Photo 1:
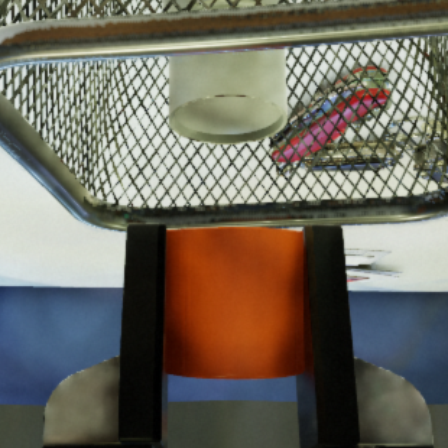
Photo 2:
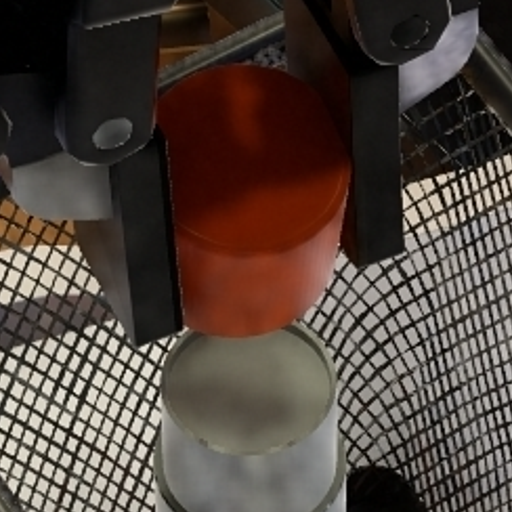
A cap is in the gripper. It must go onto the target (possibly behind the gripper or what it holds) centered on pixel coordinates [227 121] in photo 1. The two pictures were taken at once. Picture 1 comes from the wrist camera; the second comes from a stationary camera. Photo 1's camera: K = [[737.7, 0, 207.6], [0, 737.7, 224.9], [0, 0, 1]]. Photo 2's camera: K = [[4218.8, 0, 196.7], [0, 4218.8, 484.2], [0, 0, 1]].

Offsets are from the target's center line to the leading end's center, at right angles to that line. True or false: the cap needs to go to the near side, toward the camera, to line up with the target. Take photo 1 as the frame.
False
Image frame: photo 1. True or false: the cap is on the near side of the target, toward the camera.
True
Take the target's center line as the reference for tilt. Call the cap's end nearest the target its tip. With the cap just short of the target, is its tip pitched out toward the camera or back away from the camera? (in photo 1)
Out toward the camera
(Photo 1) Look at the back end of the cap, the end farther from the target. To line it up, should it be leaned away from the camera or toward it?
Toward it
